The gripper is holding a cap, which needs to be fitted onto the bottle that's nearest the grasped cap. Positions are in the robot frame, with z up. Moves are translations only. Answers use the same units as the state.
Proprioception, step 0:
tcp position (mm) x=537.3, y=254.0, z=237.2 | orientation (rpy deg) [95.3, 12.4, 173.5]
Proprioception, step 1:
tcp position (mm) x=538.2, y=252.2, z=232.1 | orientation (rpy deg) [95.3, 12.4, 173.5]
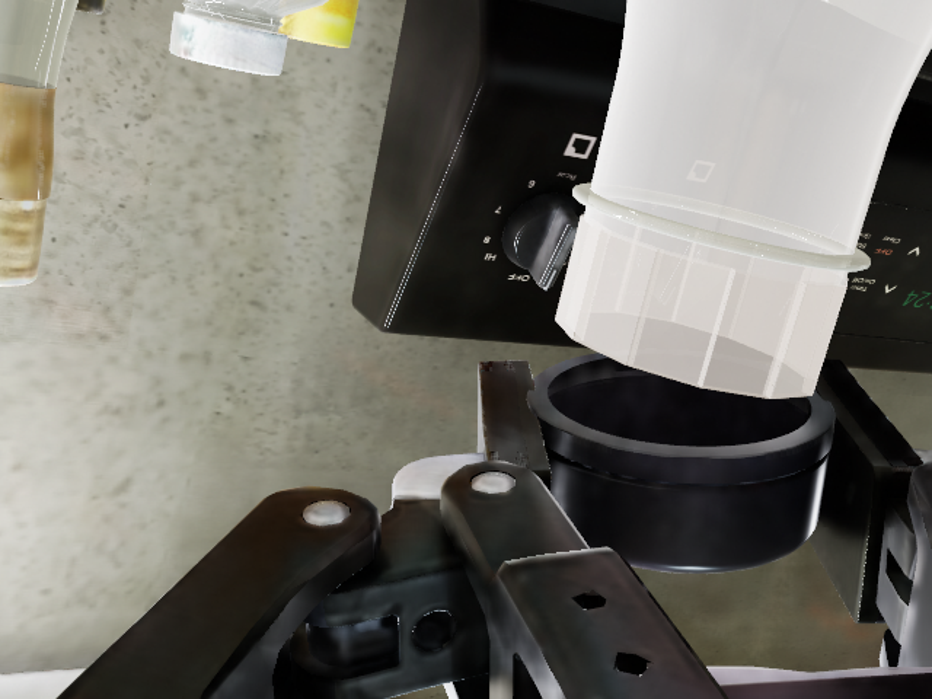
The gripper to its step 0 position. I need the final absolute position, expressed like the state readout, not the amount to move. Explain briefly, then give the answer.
Now at x=538.2, y=252.2, z=232.1
Move by x=-0.9, y=1.8, z=5.1
x: 538.2 - 0.9 = 537.3
y: 252.2 + 1.8 = 254.0
z: 232.1 + 5.1 = 237.2
So: x=537.3, y=254.0, z=237.2

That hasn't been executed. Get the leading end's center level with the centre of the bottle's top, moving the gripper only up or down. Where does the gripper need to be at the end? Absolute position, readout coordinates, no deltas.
x=538.2, y=252.2, z=225.7

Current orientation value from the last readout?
[95.3, 12.4, 173.5]
